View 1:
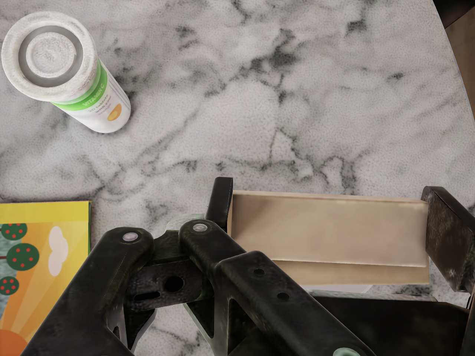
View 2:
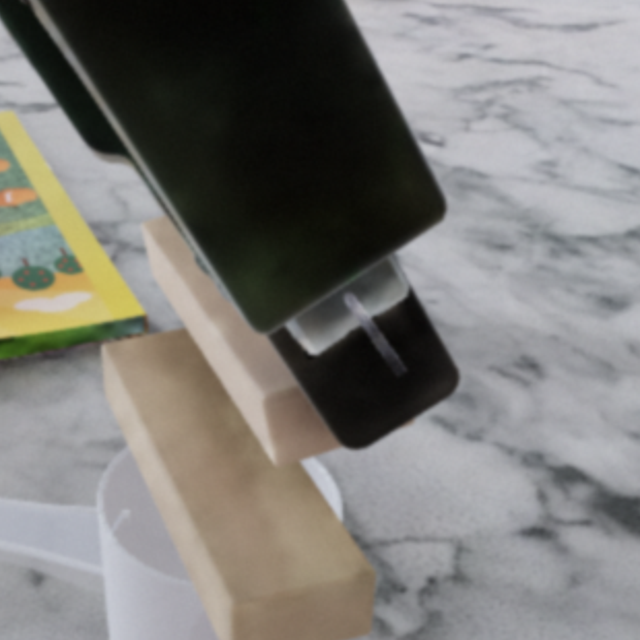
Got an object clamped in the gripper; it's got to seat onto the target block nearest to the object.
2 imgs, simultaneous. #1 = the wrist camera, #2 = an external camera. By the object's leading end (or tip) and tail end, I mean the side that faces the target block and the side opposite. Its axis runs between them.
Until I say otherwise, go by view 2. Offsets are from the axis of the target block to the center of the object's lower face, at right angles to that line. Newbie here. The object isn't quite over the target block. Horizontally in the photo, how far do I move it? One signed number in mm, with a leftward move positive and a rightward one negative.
+8.2 mm

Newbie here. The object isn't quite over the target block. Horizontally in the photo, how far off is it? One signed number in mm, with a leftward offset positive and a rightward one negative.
-8.2 mm

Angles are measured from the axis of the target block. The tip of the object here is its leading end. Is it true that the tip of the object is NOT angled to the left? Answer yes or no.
yes

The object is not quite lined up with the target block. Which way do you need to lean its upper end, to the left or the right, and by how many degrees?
To the right, 11°

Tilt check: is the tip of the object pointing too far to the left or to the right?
right

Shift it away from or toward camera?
Toward

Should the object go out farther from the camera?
No

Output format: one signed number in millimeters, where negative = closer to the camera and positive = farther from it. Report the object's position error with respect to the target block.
18.1

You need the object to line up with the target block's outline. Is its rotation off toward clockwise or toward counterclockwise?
It's off toward clockwise.

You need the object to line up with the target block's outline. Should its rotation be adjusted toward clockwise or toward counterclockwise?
It should be adjusted toward counterclockwise.
